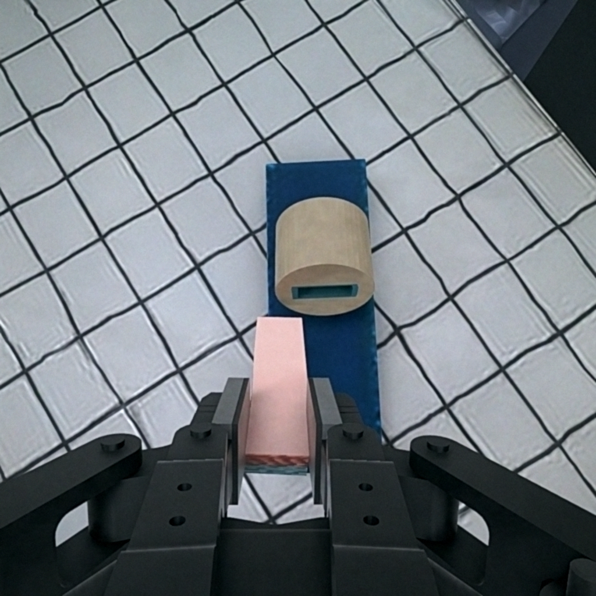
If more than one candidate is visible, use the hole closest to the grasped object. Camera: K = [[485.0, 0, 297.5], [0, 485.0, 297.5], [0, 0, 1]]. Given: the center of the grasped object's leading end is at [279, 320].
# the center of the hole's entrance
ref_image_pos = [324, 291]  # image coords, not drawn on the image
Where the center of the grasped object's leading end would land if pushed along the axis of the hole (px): [280, 297]
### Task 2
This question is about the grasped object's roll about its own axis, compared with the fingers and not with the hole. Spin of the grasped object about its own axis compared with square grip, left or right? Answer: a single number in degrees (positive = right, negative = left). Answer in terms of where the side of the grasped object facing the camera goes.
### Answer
0.0
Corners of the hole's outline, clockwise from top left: [296, 287], [353, 285], [352, 295], [297, 298]
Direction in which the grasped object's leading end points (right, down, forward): [-0.02, -0.53, 0.85]
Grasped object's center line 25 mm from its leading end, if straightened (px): [279, 375]
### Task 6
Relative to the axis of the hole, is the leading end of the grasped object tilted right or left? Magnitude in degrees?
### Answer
1.2° left
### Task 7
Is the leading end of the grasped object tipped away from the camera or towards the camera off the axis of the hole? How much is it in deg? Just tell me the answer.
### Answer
27.0° away
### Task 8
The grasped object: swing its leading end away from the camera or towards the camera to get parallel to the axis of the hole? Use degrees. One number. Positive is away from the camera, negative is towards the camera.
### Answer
-27.0
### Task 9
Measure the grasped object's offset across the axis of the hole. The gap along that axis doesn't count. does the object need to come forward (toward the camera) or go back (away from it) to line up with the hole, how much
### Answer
forward, 4 mm
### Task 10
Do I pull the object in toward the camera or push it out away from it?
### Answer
Pull it in toward the camera, 4 mm.
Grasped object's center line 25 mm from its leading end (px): [279, 358]
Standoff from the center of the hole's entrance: 12 mm
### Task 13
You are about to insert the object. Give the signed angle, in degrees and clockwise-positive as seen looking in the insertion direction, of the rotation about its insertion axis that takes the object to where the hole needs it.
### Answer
-5.5°
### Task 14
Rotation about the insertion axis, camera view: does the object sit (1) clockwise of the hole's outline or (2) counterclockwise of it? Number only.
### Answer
1
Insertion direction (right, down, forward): [-0.01, -0.86, 0.51]
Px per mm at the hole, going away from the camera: 1.2
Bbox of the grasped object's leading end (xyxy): [257, 316, 301, 324]
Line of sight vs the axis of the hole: 58.6°
